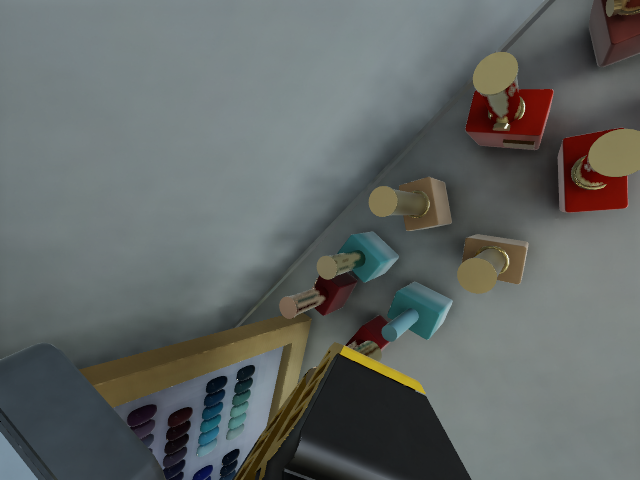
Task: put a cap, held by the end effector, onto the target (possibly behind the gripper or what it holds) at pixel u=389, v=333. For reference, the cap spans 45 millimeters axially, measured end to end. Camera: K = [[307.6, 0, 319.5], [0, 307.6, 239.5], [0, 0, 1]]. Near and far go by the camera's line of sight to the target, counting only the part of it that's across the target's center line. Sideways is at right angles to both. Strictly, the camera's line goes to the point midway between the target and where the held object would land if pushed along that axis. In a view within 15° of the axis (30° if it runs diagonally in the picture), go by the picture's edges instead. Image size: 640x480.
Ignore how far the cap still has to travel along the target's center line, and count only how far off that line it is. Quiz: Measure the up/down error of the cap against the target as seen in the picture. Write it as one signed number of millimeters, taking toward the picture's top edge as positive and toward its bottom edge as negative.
-1.7 mm
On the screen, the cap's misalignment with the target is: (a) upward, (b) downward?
(b) downward
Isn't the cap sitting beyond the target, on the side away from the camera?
Yes
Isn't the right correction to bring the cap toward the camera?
Yes
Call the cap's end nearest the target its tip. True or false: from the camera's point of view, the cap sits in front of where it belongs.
False
